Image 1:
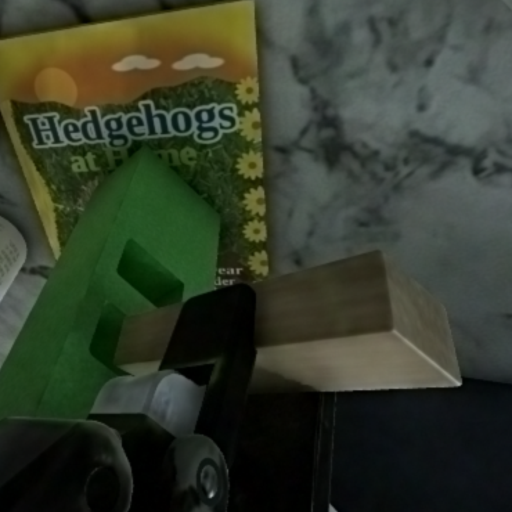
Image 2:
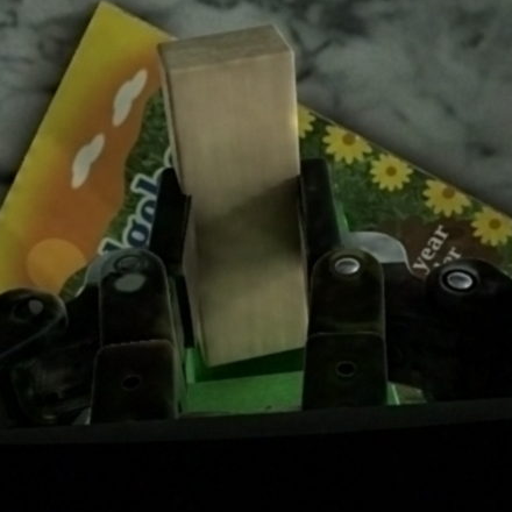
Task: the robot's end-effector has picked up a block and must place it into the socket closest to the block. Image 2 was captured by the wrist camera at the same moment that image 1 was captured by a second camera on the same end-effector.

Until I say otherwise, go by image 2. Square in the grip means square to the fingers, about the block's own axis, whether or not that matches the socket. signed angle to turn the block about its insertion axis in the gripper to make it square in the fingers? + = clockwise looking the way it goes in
+12°
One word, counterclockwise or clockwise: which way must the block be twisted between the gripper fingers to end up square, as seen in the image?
clockwise
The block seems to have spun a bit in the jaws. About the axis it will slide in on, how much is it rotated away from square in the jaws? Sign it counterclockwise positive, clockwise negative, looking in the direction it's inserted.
12°
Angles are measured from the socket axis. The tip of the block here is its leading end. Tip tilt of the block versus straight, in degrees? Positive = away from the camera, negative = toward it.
+14°
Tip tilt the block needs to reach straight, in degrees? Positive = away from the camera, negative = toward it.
-14°
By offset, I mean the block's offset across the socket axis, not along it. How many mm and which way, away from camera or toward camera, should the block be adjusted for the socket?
2.8 mm away from the camera.
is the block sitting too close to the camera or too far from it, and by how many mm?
too close to the camera, 2.8 mm
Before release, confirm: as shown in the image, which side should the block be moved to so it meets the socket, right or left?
Left
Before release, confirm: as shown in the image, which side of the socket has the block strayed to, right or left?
Right
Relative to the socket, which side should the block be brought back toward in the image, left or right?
Left
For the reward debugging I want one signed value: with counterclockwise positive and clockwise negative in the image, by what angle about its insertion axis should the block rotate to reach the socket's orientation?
-11°
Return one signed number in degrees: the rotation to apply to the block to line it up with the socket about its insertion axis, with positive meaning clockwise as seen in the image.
11
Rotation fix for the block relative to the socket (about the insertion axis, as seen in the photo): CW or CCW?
CW
